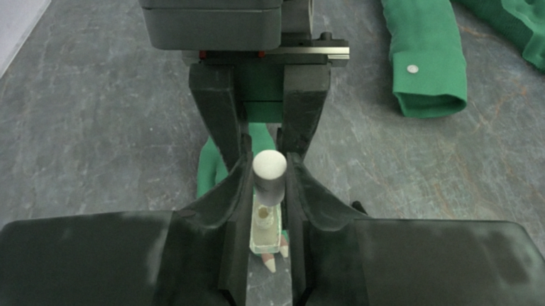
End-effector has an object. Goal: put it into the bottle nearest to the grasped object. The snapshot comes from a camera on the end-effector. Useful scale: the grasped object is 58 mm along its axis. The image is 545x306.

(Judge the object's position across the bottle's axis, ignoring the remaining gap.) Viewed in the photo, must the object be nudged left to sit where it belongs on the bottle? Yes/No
Yes
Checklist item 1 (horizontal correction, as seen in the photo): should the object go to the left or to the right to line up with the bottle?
Left
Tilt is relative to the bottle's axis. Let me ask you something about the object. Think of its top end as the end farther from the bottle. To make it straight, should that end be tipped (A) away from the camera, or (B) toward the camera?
B
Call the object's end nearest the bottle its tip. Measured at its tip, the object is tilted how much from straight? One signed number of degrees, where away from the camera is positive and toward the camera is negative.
-3°
